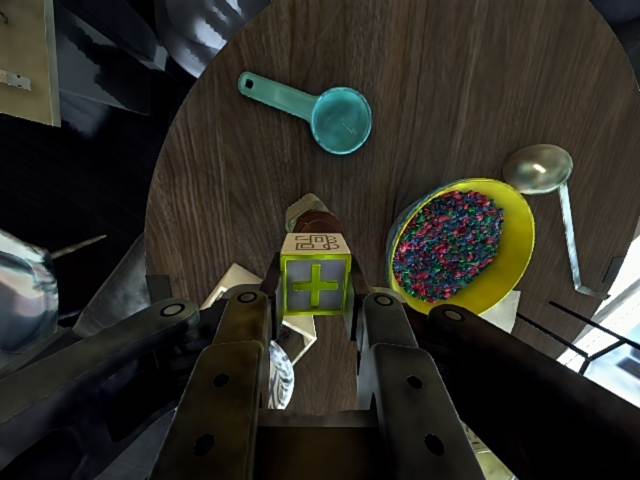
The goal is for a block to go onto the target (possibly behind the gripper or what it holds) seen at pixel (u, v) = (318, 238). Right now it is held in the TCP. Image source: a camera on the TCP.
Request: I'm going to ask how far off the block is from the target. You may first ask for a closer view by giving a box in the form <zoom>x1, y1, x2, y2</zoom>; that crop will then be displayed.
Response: <zoom>240, 160, 380, 300</zoom>
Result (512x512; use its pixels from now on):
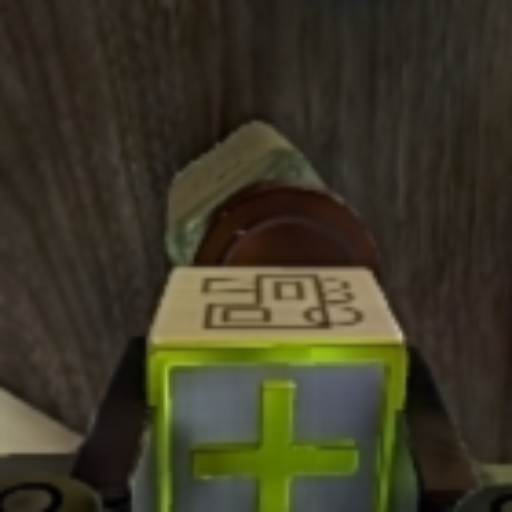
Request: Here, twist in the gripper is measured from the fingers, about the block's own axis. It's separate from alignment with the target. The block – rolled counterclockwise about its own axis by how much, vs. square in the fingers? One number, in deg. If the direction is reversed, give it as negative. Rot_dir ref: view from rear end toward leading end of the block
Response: 2
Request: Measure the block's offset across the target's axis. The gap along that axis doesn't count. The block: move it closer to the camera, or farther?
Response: Farther
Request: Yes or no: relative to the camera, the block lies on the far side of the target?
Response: No
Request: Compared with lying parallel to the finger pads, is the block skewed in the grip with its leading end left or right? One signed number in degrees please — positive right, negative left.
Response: -1
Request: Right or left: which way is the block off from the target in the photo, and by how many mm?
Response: Left, 7.5 mm
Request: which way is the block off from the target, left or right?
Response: left
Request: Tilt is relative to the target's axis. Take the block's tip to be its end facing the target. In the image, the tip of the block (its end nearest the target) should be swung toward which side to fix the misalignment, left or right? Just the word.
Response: left
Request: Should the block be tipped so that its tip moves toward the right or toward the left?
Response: Its tip should move toward the left.
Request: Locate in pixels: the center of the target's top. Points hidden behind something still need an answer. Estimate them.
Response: x=287, y=287
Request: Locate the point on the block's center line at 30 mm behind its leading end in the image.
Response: x=273, y=463
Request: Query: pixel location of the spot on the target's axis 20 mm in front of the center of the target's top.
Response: x=300, y=316
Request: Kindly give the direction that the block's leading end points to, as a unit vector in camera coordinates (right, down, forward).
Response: [-0.04, -0.31, 0.95]
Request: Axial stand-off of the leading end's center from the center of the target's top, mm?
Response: Hard to tell from this far: probably 51 to 70 mm. A closer look would help.
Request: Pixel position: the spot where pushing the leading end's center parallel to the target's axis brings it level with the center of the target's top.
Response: x=240, y=255
